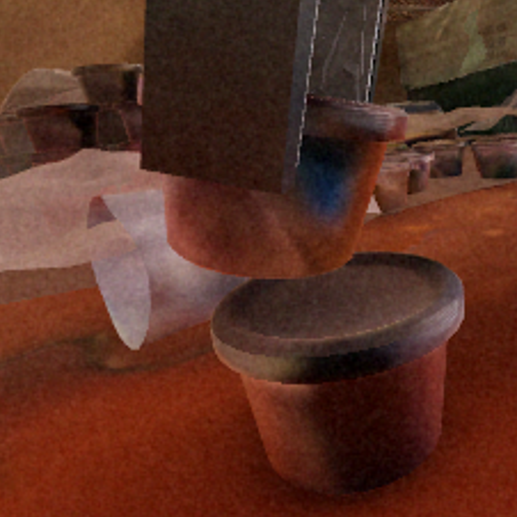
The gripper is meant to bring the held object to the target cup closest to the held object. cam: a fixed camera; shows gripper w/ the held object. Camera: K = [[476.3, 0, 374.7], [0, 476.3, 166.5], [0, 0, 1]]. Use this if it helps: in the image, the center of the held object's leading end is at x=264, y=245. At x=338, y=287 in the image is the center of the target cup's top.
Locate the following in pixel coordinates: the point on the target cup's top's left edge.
x=209, y=309

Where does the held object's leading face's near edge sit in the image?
x=259, y=281

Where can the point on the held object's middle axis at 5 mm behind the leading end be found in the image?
x=267, y=216

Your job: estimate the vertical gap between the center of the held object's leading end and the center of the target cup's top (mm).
8.1 mm

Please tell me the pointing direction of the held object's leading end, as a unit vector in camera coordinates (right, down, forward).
[-0.15, 0.98, 0.14]

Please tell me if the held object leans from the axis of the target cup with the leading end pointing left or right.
left

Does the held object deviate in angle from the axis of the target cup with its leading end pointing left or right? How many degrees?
left, 14°

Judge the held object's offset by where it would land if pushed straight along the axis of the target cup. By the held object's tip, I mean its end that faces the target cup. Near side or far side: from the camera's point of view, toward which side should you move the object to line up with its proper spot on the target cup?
Near side

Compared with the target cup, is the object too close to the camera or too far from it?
Too far

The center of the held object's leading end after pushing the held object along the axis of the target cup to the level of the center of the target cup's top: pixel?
x=270, y=292

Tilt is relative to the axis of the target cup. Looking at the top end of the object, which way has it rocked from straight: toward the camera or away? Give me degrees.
Toward the camera, 4°

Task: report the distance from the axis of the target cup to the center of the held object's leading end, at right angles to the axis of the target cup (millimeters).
11.6 mm
